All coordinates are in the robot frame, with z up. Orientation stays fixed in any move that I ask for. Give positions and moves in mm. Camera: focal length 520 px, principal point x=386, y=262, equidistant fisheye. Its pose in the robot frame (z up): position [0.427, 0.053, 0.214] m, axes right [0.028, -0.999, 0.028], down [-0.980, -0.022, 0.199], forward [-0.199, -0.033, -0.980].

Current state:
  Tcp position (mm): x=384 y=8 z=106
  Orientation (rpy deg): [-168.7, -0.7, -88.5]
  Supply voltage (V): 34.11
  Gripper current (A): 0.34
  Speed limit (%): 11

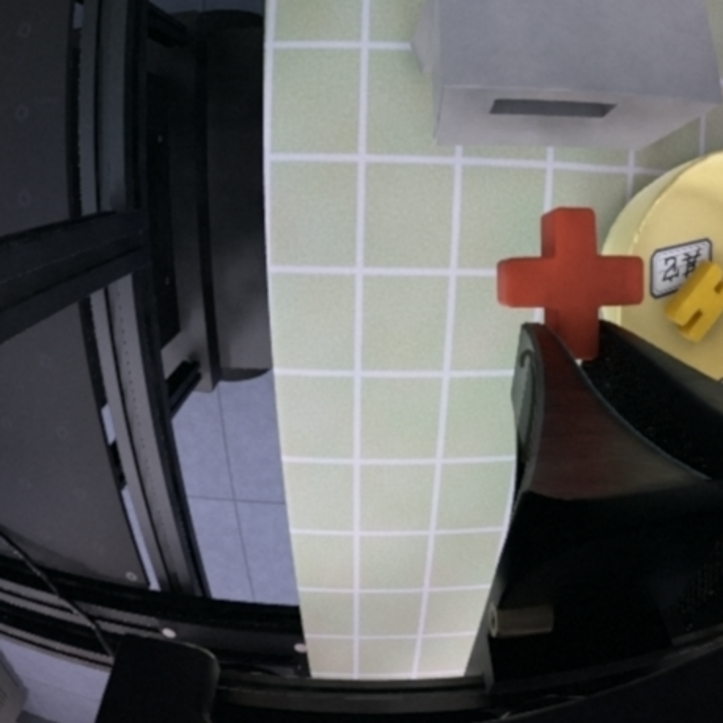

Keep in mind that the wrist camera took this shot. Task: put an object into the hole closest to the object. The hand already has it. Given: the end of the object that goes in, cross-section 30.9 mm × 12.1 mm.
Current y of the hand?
8 mm
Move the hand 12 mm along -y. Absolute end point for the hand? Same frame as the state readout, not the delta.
x=384 y=-4 z=106
